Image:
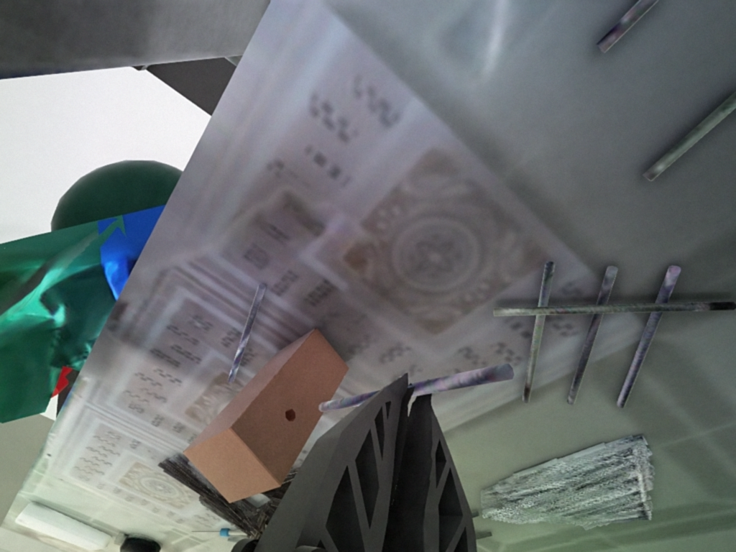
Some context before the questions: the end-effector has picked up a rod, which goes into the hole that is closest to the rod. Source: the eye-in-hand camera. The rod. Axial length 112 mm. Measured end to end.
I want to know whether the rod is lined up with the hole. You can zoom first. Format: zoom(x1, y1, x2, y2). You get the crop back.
zoom(240, 350, 350, 460)
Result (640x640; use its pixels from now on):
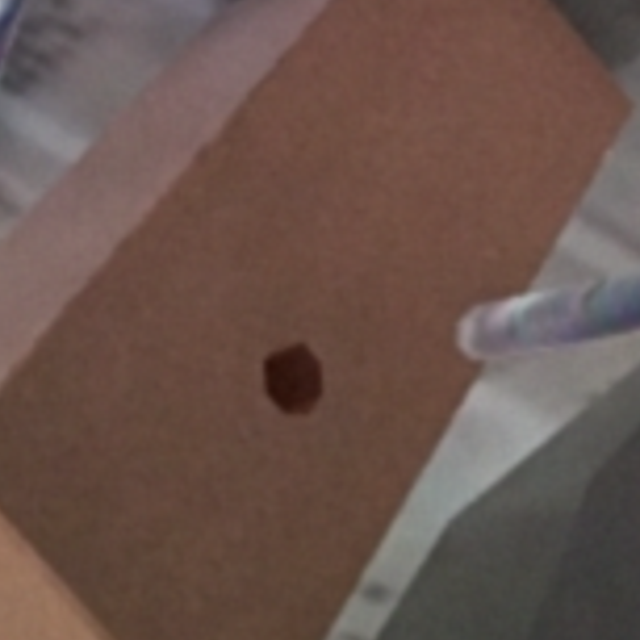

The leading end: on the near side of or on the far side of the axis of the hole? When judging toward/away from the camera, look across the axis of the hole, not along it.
far side

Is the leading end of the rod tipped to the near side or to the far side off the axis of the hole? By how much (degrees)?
far side, 18.1°

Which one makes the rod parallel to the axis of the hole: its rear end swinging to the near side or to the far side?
far side

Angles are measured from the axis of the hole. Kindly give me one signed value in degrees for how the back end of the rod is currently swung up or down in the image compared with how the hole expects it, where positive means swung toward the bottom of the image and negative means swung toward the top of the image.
+6.1°

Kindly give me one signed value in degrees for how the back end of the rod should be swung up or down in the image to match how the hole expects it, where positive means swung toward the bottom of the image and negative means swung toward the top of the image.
-6.1°

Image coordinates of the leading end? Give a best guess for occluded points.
(479, 333)

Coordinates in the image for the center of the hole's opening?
(293, 377)

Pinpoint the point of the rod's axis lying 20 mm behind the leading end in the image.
(594, 311)

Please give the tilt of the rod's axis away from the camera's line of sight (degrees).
28.3°

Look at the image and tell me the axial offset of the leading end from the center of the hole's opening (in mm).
21.5 mm

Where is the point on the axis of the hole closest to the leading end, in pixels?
(445, 305)

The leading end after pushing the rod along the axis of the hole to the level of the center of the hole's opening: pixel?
(327, 403)
